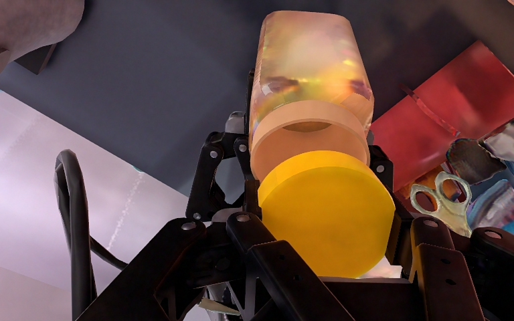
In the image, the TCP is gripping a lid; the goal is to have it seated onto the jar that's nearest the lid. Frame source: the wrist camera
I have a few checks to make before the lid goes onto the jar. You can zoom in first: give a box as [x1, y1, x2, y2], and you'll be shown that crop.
[190, 50, 450, 310]
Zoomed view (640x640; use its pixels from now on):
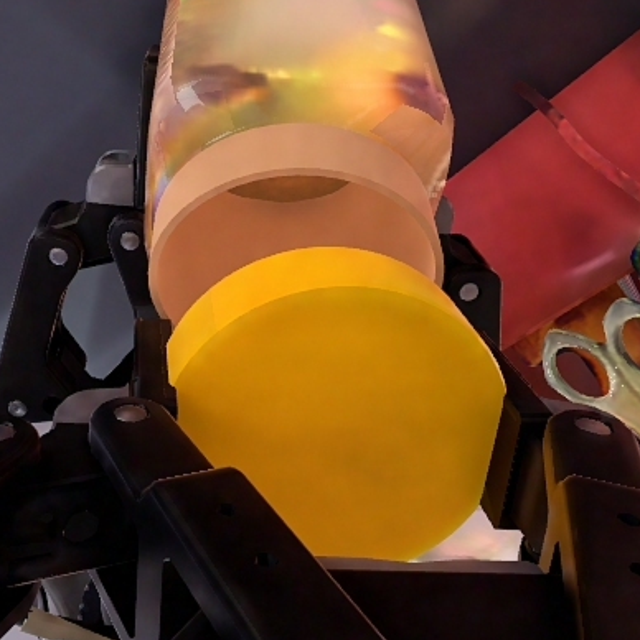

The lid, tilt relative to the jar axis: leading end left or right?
Left

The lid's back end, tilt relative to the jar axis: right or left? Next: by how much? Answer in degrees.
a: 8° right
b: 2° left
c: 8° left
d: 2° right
a

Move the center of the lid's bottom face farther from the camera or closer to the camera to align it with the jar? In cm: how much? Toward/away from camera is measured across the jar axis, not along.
1.38 cm closer

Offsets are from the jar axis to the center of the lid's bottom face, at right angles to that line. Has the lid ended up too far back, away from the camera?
Yes

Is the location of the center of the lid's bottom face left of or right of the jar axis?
Right

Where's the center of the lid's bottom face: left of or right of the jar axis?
Right

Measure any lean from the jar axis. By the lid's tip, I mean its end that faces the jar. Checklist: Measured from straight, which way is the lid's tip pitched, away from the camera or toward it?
The tip is pitched 20° away from the camera.

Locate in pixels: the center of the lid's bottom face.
(316, 396)

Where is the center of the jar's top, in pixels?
(293, 285)

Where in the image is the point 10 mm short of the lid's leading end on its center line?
(326, 427)

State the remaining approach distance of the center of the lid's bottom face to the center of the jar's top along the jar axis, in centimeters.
1.54 cm

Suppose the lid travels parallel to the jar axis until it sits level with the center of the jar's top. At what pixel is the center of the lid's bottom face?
(311, 334)

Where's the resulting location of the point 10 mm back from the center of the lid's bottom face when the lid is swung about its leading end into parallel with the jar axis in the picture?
(319, 442)

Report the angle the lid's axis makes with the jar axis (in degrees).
21
